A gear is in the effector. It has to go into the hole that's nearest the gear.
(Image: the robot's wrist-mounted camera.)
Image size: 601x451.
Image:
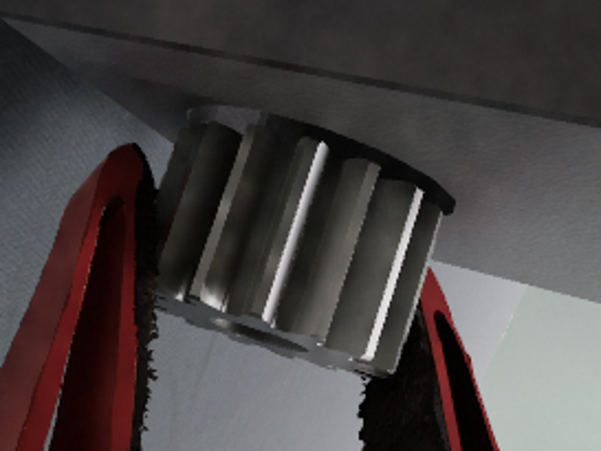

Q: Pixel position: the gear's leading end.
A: (310, 179)
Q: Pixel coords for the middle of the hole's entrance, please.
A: (319, 165)
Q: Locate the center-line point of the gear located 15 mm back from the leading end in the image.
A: (280, 270)
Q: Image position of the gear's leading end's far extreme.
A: (300, 209)
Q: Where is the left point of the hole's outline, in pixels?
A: (184, 118)
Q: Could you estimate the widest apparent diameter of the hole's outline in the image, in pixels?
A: 285
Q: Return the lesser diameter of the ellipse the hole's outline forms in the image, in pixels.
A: 64
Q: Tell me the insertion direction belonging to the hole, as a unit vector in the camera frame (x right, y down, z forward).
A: [0.32, -0.94, 0.14]
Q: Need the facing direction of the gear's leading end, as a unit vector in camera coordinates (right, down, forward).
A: [0.30, -0.93, 0.19]
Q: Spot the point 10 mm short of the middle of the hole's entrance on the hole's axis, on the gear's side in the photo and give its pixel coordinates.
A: (298, 226)
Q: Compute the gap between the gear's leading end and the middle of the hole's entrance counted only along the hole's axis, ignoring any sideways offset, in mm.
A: 2.1
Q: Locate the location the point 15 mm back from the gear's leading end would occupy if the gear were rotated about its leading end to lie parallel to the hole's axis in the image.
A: (278, 270)
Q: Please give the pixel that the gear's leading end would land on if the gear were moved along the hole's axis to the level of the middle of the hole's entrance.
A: (314, 167)
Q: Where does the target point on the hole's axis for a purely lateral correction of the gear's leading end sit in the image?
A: (315, 178)
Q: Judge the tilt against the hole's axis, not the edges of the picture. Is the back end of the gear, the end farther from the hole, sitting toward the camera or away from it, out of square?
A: Toward the camera
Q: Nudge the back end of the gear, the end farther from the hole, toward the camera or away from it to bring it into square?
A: Away from it
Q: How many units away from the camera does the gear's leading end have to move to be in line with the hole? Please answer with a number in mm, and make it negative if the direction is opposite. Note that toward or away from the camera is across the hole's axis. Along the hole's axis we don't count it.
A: -2.1
